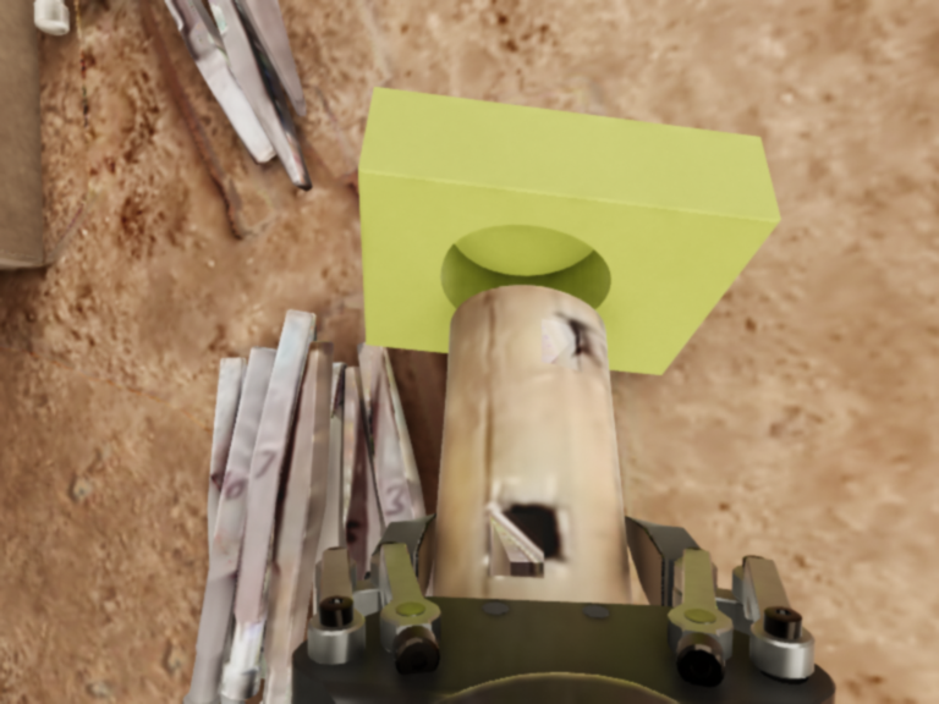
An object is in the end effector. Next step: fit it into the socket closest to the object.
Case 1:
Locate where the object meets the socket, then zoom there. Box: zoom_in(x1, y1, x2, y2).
zoom_in(250, 80, 780, 610)
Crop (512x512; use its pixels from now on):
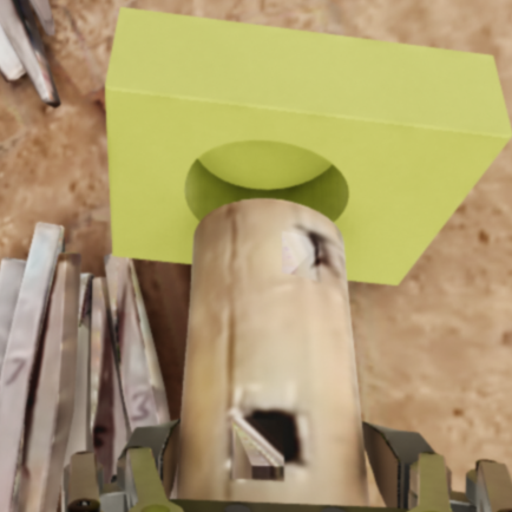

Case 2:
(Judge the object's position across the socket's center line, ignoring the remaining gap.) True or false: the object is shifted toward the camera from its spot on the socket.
False

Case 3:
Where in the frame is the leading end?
(264, 244)

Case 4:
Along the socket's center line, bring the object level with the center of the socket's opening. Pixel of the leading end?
(264, 234)

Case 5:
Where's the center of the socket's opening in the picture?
(262, 197)

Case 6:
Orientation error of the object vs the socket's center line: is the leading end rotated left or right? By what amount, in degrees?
left, 0.9 degrees

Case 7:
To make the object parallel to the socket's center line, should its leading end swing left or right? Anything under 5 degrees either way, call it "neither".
neither

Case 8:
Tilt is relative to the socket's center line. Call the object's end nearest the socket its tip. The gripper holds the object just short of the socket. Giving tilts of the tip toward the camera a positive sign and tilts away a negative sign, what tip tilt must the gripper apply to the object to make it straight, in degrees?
+2.8°

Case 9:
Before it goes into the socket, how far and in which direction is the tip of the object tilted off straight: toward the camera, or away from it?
2.8° away from the camera

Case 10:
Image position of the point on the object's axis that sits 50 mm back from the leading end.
(265, 351)

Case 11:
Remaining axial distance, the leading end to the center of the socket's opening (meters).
0.0046 m

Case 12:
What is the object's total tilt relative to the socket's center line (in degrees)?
2.9 degrees
